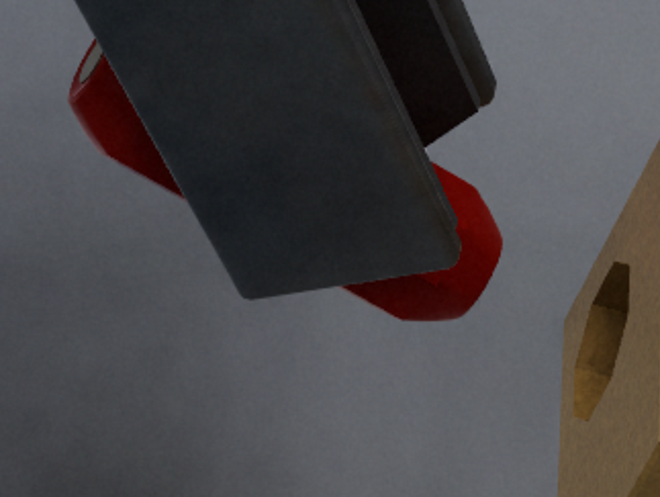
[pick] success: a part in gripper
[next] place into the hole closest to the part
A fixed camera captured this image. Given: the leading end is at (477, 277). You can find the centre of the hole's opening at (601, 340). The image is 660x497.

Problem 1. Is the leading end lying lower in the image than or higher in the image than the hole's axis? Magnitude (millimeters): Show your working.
Leading end at (477, 277), hole at (601, 340)
Gap along the axis ≈ 14.8 mm
Pushed straight in, it lands at (600, 310)
Its miss has a component of 29.2 px toward the top of the picture
Scale that way ≈ 8.82 px/mm
Offset = 29.2 / 8.82 = 3.3 mm
=> Higher, 3.3 mm
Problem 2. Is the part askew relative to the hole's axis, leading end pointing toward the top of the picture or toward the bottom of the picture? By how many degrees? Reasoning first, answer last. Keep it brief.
Leading end at (477, 277)
50 mm back along its center line: (96, 60)
If it were straight, that would be at (49, 163)
The difference has a component of 110.8 px toward the top of the picture
At about 9.1 px/mm, that's 110.8 / 9.1 = 12.2 mm
Its rear end leans asin(12.2 / 50) = 14° that way, so its leading end points toward the bottom of the picture
=> Down, 14°
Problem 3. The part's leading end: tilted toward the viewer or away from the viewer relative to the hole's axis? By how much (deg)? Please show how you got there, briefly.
If it were straight, the part would be seen about 78° from end-on
It's seen about 74° from end-on
Its rear end leans 78 - 74 = 4° toward the viewer, so its leading end points away from the viewer
=> Away, 4°
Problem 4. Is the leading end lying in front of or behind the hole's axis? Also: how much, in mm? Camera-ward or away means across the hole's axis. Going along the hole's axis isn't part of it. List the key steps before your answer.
Leading end at (477, 277), hole at (601, 340)
Gap along the axis ≈ 14.8 mm
Pushed straight in, it lands at (600, 310)
Its miss has a component of 8.4 px away from the viewer
Scale that way ≈ 2.07 px/mm
Offset = 8.4 / 2.07 = 4.1 mm
=> Behind, 4.1 mm
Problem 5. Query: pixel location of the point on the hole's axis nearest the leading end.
(477, 308)
